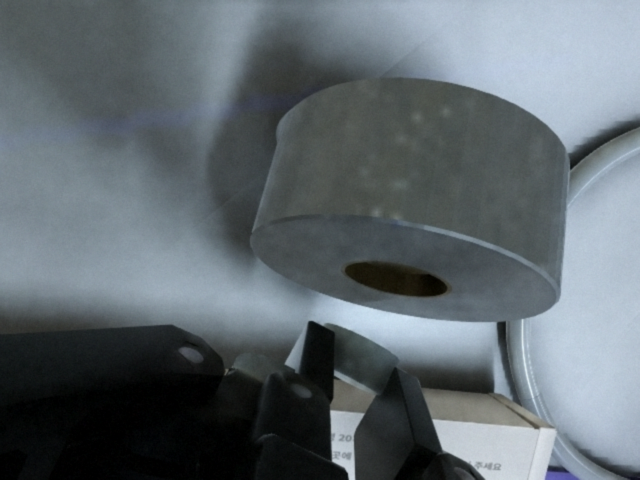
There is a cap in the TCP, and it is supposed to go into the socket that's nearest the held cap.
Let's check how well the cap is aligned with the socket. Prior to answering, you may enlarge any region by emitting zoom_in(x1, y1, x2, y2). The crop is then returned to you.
zoom_in(270, 220, 480, 430)
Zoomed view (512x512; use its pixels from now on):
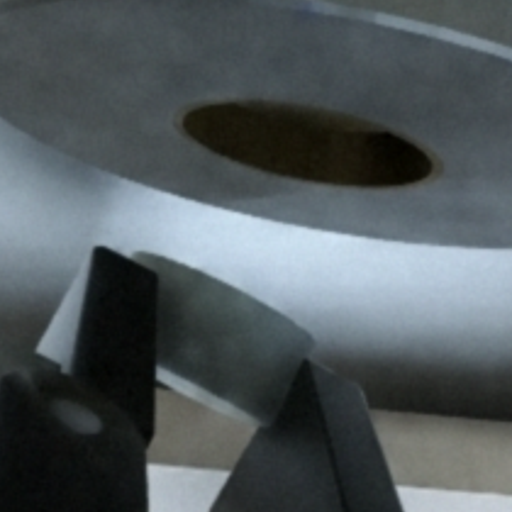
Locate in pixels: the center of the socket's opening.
(305, 147)
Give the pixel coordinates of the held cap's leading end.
(223, 299)
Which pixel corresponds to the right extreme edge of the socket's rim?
(431, 172)
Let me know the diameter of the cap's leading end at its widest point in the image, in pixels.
207
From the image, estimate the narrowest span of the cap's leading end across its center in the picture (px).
29
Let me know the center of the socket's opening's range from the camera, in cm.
12.5 cm
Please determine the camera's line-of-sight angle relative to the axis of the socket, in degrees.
74
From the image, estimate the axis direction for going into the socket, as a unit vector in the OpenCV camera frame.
[0.22, -0.92, 0.32]
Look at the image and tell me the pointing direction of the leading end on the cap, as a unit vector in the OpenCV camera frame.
[0.45, -0.85, 0.28]
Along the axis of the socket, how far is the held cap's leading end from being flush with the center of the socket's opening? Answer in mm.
13.8 mm
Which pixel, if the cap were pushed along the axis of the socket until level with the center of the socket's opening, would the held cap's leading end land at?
(247, 175)
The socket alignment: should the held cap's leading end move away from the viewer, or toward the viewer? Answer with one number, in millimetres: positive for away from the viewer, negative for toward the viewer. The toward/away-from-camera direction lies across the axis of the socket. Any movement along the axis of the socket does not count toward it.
-15.6
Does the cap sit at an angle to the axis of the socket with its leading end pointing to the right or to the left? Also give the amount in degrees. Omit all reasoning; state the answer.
14 degrees right
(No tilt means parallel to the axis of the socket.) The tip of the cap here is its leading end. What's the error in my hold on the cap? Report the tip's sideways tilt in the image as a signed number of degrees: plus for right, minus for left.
14°
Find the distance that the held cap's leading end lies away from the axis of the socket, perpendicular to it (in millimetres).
16.4
